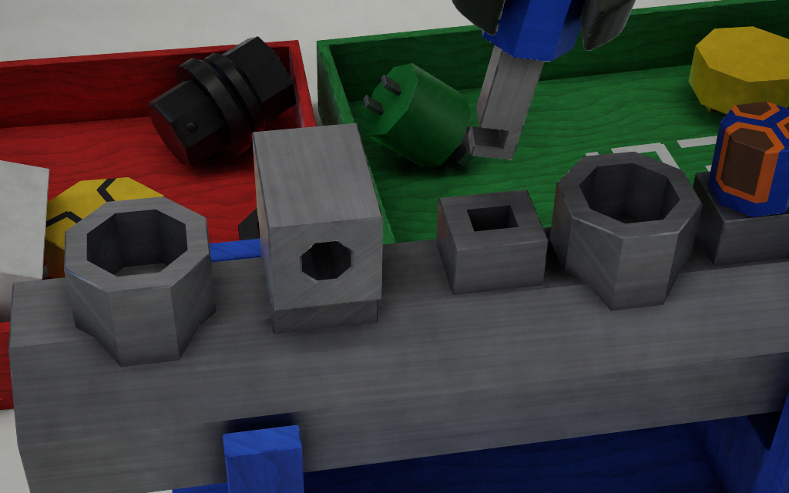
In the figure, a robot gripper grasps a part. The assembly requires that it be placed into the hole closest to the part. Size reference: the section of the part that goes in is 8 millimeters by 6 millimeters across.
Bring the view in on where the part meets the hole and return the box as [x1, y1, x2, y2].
[340, 0, 690, 350]
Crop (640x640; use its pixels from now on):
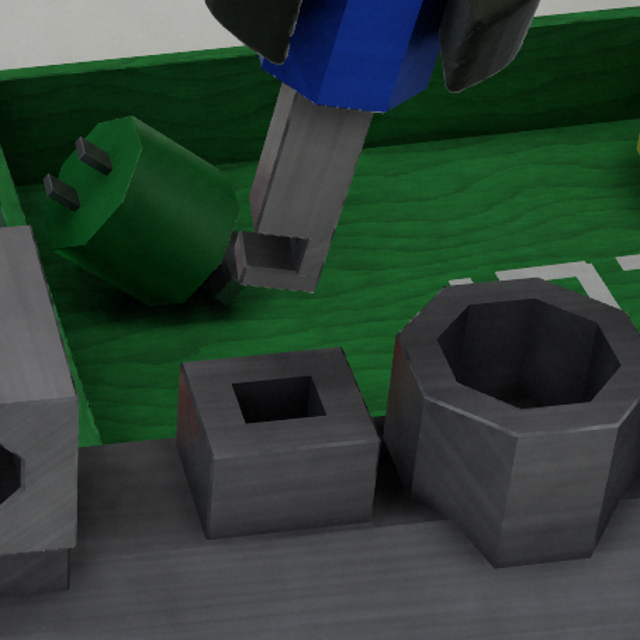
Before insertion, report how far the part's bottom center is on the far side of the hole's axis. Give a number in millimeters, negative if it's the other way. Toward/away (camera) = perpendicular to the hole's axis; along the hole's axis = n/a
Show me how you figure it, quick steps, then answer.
Bottom at (273, 271), hole at (278, 399)
Gap along the axis ≈ 14.3 mm
Pushed straight in, it lands at (264, 380)
Its miss has a component of 17.7 px to the far side
Scale that way ≈ 5.95 px/mm
Offset = 17.7 / 5.95 = 3.0 mm
So: 3.0
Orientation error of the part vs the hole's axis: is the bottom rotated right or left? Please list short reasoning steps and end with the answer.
Bottom at (273, 271)
30 mm back along its center line: (349, 28)
If it were straight, that would be at (295, 11)
The difference has a component of 55.0 px right
At about 10.73 px/mm, that's 55.0 / 10.73 = 5.1 mm
Its top leans asin(5.1 / 30) = 10° that way, so its bottom points left
So: left
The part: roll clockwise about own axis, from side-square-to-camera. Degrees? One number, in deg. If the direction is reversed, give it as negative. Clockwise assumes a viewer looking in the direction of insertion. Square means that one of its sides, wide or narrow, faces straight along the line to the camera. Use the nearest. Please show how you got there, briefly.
Across its bottom, its midline runs from (235, 267) to (311, 275)
Square to the camera, that would run from (236, 259) to (311, 282)
So it's rolled about 17° counterclockwise
So: -17
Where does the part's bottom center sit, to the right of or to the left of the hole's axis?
left
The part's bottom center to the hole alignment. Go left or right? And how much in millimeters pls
right, 1.6 mm
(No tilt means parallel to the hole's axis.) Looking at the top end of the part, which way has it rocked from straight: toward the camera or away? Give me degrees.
Toward the camera, 3°
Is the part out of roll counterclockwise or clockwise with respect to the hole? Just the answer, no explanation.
clockwise
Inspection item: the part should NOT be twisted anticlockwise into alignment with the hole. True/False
False
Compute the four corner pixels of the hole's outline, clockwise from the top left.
(230, 383), (311, 375), (327, 415), (245, 424)
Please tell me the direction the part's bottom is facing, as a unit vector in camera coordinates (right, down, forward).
[-0.18, 0.70, 0.69]
